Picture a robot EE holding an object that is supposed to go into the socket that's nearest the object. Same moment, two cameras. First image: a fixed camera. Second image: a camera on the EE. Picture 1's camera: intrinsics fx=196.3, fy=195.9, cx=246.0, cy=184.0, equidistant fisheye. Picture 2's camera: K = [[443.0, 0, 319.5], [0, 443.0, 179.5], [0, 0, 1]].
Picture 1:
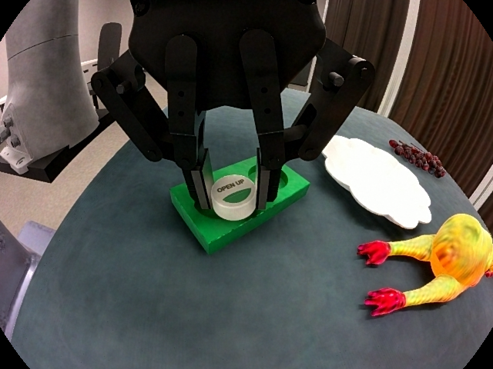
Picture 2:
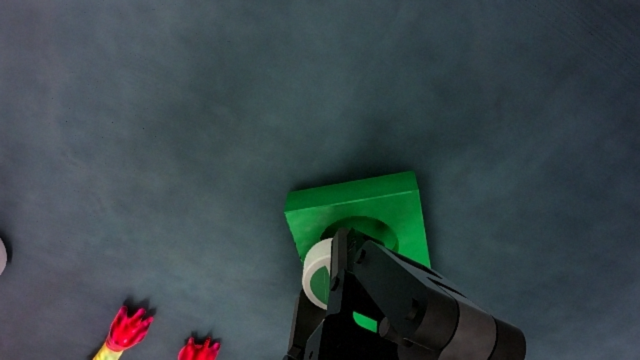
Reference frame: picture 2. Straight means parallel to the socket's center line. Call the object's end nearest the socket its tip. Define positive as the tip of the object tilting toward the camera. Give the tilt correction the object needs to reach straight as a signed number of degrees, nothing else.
9
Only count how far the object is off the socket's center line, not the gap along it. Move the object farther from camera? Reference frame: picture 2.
No
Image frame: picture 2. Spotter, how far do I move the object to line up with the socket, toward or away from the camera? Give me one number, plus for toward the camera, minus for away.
+9.3 mm
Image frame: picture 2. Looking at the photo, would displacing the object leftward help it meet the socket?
No
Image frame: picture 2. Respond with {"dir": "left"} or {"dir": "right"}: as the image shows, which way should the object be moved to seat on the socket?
{"dir": "right"}
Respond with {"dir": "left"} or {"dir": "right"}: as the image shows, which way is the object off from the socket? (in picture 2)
{"dir": "left"}
